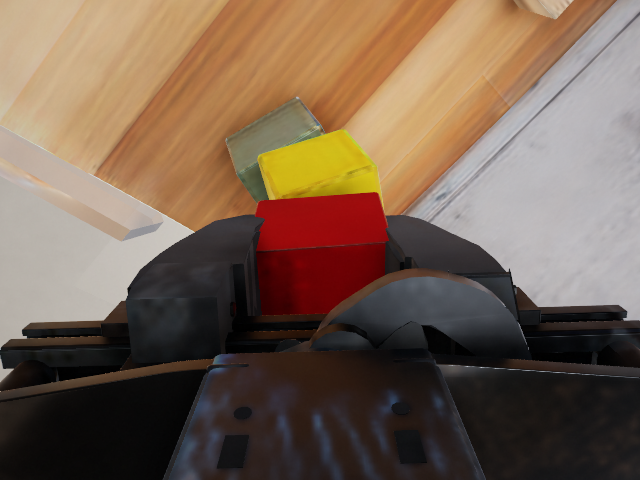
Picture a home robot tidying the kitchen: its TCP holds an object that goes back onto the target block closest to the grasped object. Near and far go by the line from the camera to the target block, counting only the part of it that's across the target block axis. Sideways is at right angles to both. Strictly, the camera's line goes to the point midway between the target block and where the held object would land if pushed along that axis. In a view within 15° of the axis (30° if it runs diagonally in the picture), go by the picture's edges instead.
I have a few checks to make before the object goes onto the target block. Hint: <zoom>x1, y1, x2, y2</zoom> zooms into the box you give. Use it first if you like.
<zoom>150, 110, 430, 390</zoom>
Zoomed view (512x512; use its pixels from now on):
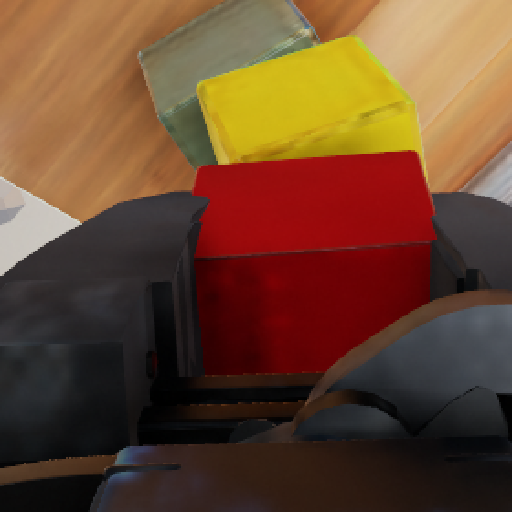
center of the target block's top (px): (342, 211)
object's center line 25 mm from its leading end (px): (316, 344)
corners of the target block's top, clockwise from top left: (230, 159), (418, 100), (442, 256), (273, 313)
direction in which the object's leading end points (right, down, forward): [0.00, -0.42, 0.91]
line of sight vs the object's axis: 26°
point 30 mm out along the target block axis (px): (412, 328)
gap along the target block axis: 13 mm
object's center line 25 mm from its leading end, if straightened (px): (372, 363)
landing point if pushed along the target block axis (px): (290, 203)
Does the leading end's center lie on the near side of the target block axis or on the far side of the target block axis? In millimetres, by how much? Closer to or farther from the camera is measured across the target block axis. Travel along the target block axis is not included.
near side, 6 mm
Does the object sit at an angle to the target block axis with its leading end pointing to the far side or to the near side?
far side
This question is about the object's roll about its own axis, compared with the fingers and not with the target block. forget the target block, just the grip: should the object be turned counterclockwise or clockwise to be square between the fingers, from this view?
clockwise
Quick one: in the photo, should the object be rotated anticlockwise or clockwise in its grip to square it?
It should be rotated clockwise in its grip.
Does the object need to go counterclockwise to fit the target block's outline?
Yes
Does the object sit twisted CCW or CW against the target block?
It sits twisted 8° CW.
